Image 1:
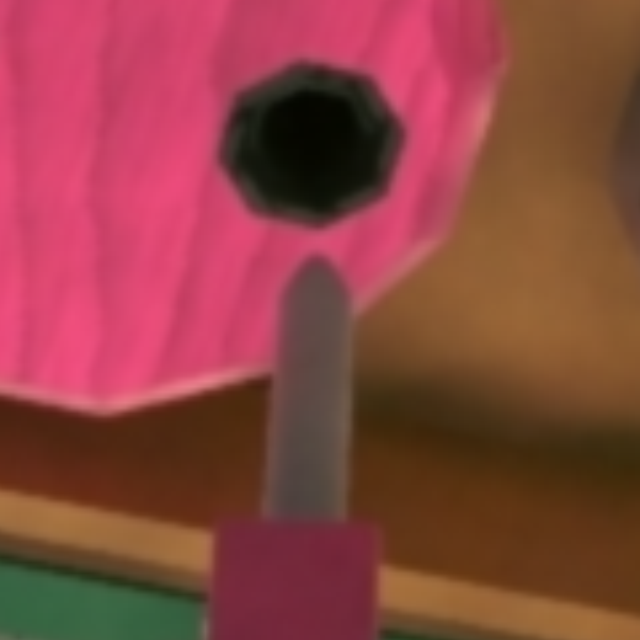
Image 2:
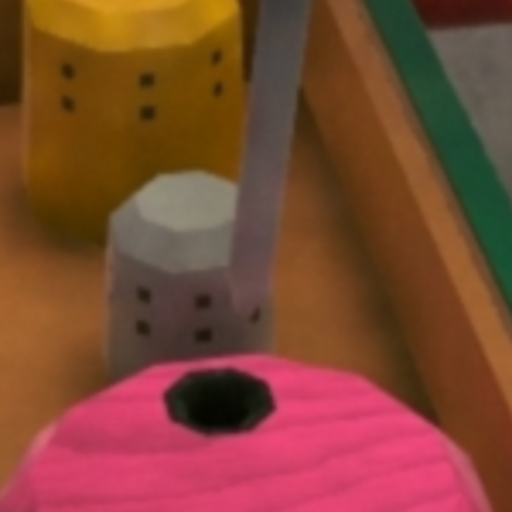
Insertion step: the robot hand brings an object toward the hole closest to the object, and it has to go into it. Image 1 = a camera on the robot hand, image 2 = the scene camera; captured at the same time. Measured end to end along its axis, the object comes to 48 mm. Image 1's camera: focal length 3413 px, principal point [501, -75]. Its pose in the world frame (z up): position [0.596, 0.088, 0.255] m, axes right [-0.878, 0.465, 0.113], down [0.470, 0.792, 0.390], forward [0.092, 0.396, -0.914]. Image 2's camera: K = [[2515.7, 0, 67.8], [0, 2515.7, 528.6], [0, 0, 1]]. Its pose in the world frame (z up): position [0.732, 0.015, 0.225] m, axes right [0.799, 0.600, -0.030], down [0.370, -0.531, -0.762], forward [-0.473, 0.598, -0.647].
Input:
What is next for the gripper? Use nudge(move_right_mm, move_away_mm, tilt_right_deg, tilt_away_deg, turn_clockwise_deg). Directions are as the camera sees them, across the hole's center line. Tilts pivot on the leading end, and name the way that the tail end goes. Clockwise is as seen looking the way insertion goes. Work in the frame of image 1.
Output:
nudge(0.6, -2.3, 6, -2, 0)
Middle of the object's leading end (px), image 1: [317, 264]
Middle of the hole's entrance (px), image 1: [311, 145]
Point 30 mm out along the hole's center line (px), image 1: [350, 426]
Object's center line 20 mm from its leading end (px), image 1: [306, 481]
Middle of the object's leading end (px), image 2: [244, 312]
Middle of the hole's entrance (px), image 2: [219, 400]
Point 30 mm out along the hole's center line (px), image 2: [222, 119]
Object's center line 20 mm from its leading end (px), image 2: [269, 128]
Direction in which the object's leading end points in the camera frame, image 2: [-0.05, 0.72, 0.69]
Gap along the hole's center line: 10 mm
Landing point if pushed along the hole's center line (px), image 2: [243, 395]
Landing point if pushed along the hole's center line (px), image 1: [306, 183]

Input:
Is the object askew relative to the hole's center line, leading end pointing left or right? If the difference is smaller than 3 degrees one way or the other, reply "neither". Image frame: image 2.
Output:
Left

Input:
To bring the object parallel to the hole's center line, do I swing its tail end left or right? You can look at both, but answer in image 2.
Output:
Left

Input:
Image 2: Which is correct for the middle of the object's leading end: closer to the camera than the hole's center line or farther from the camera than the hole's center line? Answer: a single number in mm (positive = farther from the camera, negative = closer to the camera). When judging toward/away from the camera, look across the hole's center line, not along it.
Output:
1
